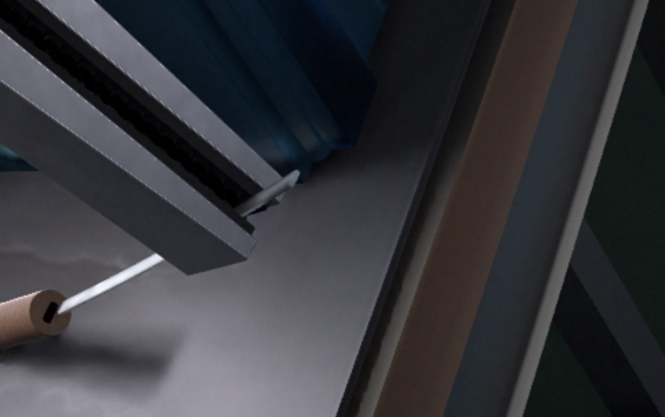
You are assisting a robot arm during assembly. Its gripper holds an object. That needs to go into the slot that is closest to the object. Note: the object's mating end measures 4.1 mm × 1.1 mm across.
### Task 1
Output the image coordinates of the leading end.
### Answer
(62, 308)
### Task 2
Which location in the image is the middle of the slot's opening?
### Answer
(50, 312)
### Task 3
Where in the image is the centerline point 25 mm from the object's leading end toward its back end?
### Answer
(101, 285)
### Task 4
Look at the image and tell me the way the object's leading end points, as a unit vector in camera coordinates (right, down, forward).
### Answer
[-0.41, 0.23, 0.88]
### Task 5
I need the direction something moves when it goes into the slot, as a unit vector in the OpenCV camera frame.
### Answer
[-0.49, 0.17, 0.85]
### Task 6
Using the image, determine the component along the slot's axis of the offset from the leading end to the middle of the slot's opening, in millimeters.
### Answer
2.6
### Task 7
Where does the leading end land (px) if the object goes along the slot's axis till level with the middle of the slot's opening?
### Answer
(57, 309)
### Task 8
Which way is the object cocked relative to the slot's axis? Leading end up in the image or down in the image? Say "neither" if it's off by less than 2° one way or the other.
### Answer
down
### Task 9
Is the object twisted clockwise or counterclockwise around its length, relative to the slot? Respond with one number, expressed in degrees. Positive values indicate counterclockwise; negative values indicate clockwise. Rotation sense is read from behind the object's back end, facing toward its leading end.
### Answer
-1
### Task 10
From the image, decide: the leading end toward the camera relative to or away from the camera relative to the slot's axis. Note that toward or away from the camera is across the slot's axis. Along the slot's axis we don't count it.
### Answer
away
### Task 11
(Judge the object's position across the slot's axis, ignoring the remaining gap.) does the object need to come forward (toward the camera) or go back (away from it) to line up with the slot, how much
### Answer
forward, 1.8 mm
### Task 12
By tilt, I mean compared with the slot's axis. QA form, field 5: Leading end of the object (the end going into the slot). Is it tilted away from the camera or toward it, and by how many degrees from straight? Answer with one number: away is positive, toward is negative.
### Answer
4°
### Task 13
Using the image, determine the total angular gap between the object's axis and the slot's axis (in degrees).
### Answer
6
